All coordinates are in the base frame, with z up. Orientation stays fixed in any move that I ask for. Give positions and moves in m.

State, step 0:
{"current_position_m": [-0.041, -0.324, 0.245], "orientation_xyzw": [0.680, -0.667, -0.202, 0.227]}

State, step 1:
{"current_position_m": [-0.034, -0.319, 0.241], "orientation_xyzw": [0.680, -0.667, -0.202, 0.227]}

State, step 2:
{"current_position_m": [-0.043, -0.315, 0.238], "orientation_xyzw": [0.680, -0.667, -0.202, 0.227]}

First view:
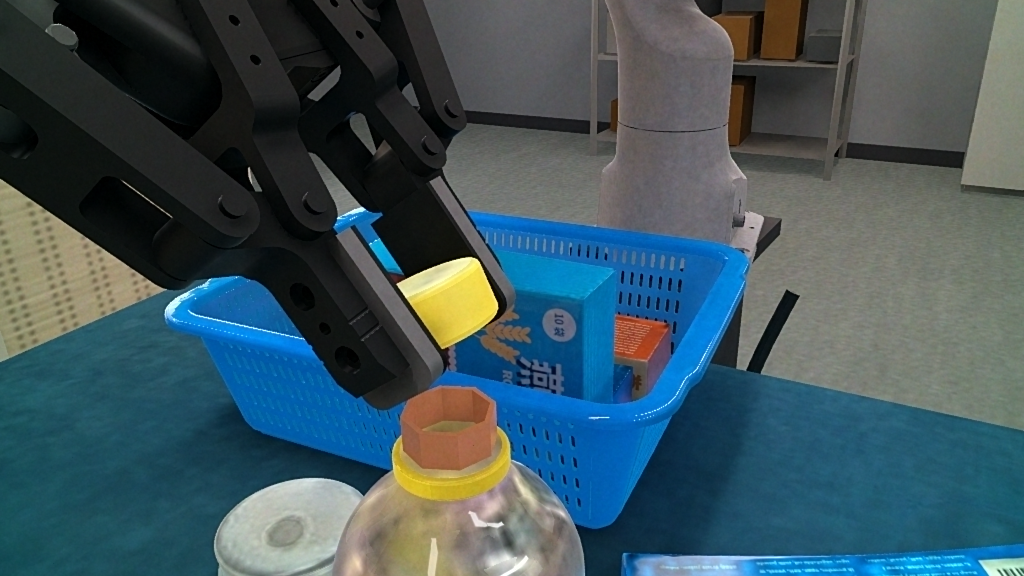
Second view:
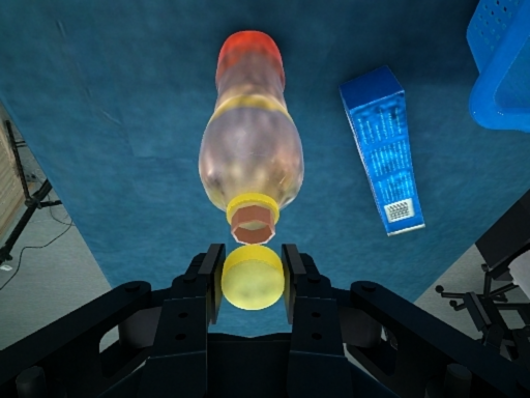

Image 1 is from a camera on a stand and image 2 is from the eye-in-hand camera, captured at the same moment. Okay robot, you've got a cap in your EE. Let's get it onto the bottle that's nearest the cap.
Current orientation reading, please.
[0.680, -0.667, -0.202, 0.227]

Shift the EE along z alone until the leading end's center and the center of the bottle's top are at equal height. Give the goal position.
[-0.043, -0.315, 0.217]

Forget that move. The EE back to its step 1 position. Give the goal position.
[-0.034, -0.319, 0.241]

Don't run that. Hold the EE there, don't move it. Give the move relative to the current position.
[0.000, 0.000, 0.000]
